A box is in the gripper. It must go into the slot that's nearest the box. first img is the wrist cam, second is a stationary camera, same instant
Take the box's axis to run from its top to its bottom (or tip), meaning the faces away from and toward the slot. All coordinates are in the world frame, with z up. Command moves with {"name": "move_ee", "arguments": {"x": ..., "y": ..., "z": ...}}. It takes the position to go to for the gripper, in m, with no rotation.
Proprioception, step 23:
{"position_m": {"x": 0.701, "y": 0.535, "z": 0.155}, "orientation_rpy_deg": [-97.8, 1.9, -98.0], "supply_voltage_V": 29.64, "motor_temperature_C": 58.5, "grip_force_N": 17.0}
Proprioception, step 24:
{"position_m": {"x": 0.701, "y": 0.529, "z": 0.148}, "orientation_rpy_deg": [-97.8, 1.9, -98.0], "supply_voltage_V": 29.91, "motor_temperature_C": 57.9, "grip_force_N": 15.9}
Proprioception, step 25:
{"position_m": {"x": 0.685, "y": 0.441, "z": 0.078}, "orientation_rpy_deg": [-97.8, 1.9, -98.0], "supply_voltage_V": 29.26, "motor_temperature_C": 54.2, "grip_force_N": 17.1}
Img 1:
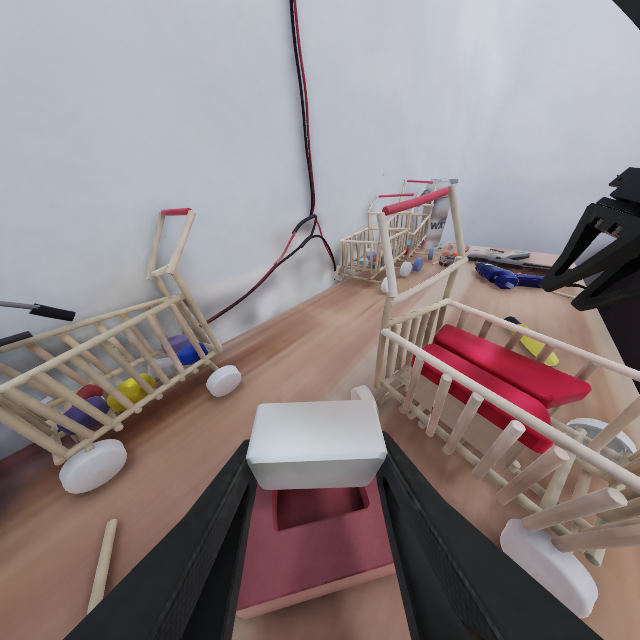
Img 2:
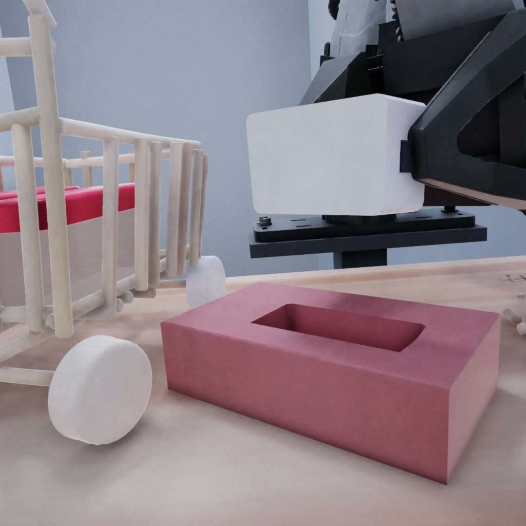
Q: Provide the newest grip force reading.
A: 17.1 N
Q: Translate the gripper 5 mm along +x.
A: {"name": "move_ee", "arguments": {"x": 0.690, "y": 0.441, "z": 0.078}}
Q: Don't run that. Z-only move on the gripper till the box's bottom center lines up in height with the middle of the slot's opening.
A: {"name": "move_ee", "arguments": {"x": 0.685, "y": 0.441, "z": 0.042}}
